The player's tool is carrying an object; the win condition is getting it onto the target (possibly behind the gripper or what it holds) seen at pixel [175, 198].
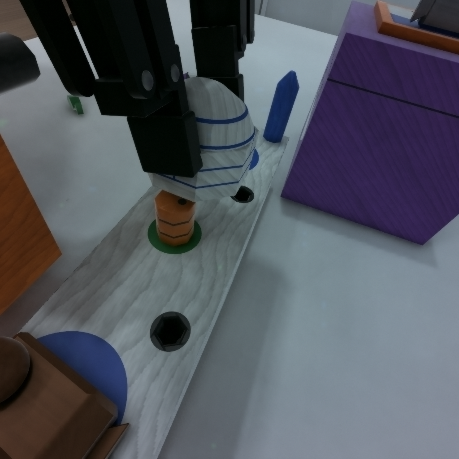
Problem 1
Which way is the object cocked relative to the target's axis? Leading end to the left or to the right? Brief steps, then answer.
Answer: Leading end at (196, 168)
30 mm back along its center line: (205, 87)
If it were straight, that would be at (202, 89)
The difference has a component of 3.4 px to the right
At about 3.24 px/mm, that's 3.4 / 3.24 = 1.0 mm
Its back end leans asin(1.0 / 30) = 2° that way, so its leading end points to the left
So: left
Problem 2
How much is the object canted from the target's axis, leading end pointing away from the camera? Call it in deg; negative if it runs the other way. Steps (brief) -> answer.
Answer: If it were straight, the object would be seen about 53° from end-on
It's seen about 56° from end-on
Its back end leans 56 - 53 = 3° further from the camera, so its leading end points nearer to the camera
So: -3
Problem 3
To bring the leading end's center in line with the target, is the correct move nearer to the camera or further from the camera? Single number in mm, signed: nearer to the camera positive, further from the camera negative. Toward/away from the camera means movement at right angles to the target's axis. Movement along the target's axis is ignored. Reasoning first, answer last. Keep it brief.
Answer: Leading end at (196, 168), target at (175, 198)
Gap along the axis ≈ 9.3 mm
Pushed straight on, it lands at (195, 186)
Its miss has a component of 13.7 px further from the camera
Scale that way ≈ 1.67 px/mm
Offset = 13.7 / 1.67 = 8.2 mm
So: 8.2
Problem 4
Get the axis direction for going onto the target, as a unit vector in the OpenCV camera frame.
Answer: [-0.15, 0.64, 0.75]
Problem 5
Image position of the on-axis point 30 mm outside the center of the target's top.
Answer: (175, 128)
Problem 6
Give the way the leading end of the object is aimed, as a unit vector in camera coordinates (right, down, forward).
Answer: [-0.18, 0.68, 0.71]
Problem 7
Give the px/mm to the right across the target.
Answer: 2.6
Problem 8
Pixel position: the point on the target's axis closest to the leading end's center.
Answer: (175, 180)
